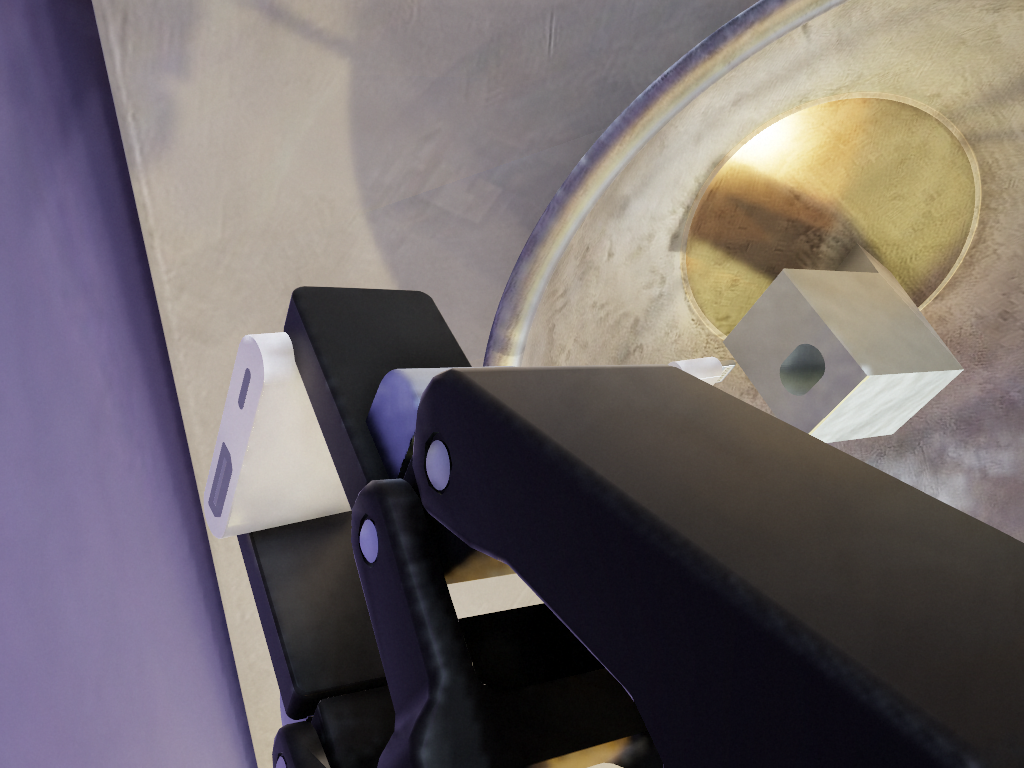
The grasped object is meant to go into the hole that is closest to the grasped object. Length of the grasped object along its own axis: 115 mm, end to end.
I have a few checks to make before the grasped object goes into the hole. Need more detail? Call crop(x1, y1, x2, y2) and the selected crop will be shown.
crop(660, 300, 850, 490)
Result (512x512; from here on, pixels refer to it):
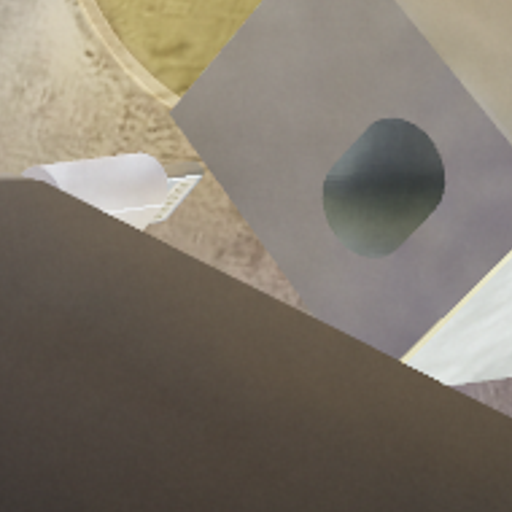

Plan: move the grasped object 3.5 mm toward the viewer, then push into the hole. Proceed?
Not yet. Tilt the grasped object's rear end 4° toward the top of the picture and 3° away from the viewer, pivoting on its leading end. Then make that move, and push it straight in.
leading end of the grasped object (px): x=183, y=191
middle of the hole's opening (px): x=382, y=188
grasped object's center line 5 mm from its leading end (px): x=144, y=196
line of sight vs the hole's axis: 37°
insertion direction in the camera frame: [0.81, -0.04, 0.59]
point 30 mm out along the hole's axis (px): x=147, y=201
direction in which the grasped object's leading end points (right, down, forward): [0.77, -0.10, 0.63]
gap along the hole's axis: 21.6 mm
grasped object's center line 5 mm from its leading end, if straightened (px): x=141, y=193
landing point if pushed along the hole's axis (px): x=348, y=182
